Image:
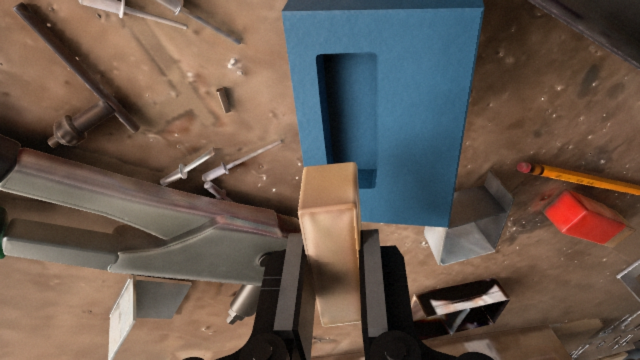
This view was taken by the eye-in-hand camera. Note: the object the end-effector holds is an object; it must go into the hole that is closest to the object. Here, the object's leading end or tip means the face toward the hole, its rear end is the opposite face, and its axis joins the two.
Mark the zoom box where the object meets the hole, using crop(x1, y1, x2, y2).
crop(140, 0, 480, 340)
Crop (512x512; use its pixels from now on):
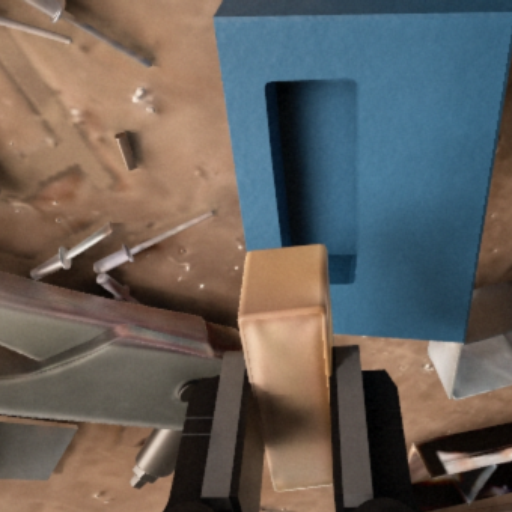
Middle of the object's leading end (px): (298, 345)
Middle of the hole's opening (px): (315, 195)
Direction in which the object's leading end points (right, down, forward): [0.05, -0.62, 0.78]
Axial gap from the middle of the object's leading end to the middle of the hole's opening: 34 mm
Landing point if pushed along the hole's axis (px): (316, 251)

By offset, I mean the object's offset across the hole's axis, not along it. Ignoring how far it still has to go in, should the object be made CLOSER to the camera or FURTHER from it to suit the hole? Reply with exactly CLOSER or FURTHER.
CLOSER

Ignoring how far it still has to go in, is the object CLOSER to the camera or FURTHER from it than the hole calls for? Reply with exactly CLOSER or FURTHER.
FURTHER

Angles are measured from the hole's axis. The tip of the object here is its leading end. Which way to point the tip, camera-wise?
Toward the camera.

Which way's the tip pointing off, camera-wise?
Away from the camera.

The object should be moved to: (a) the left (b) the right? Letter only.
a

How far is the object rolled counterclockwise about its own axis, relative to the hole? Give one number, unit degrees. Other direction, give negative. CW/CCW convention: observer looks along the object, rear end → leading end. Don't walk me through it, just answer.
2

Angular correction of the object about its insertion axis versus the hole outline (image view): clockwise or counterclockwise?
clockwise

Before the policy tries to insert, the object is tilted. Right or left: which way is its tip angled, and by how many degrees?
Left, 6 degrees
